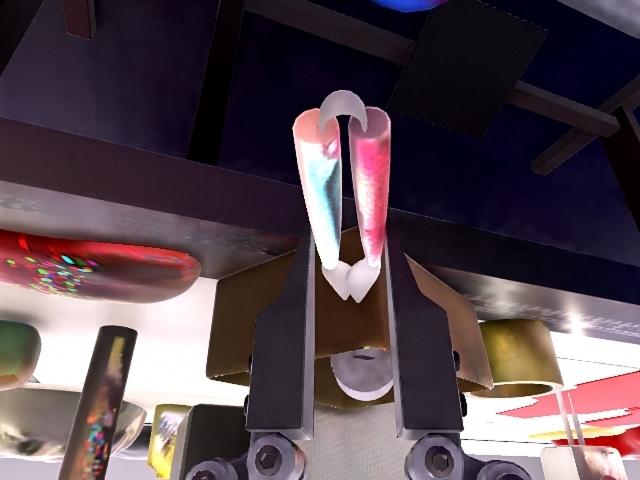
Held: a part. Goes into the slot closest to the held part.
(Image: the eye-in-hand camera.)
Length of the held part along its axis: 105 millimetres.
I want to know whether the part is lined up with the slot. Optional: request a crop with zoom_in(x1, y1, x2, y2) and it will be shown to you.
zoom_in(290, 230, 460, 400)
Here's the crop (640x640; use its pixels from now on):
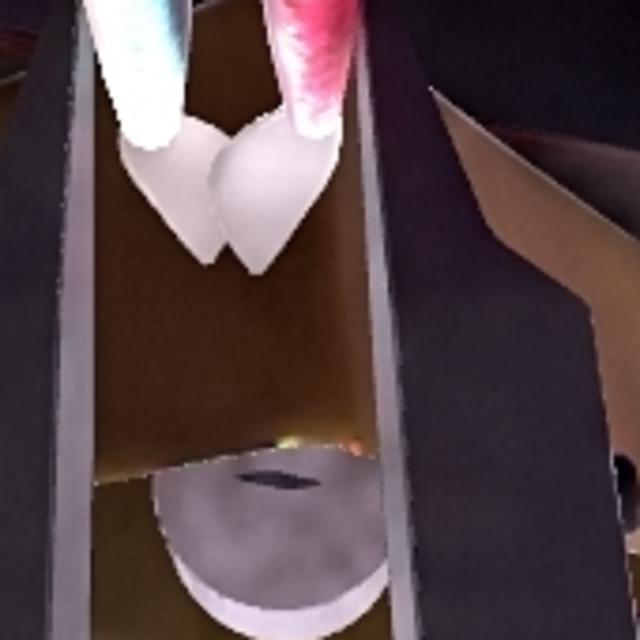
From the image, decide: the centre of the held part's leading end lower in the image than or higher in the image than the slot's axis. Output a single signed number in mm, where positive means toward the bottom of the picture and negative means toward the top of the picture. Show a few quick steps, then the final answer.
Leading end at [232, 268], slot at [278, 480]
Gap along the axis ≈ 92.1 mm
Pushed straight in, it lands at [263, 483]
Its miss has a component of 3.1 px toward the bottom of the picture
Scale that way ≈ 6.32 px/mm
Offset = 3.1 / 6.32 = 0.5 mm
Answer: +0.5
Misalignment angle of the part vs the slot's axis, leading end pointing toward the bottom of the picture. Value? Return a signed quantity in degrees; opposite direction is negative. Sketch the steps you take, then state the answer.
Leading end at [232, 268]
50 mm back along its center line: [214, 33]
If it were straight, that would be at [199, 43]
The difference has a component of 8.6 px toward the top of the picture
At about 10.5 px/mm, that's 8.6 / 10.5 = 0.8 mm
Its back end leans asin(0.8 / 50) = 1° that way, so its leading end points toward the bottom of the picture
Answer: +1
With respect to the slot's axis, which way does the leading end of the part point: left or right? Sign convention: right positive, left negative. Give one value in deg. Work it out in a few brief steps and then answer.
Leading end at [232, 268]
50 mm back along its center line: [214, 33]
If it were straight, that would be at [199, 43]
The difference has a component of 15.8 px right
At about 12.12 px/mm, that's 15.8 / 12.12 = 1.3 mm
Its back end leans asin(1.3 / 50) = 1° that way, so its leading end points left
Answer: -1
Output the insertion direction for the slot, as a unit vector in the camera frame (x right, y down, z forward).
[0.12, 0.50, 0.86]
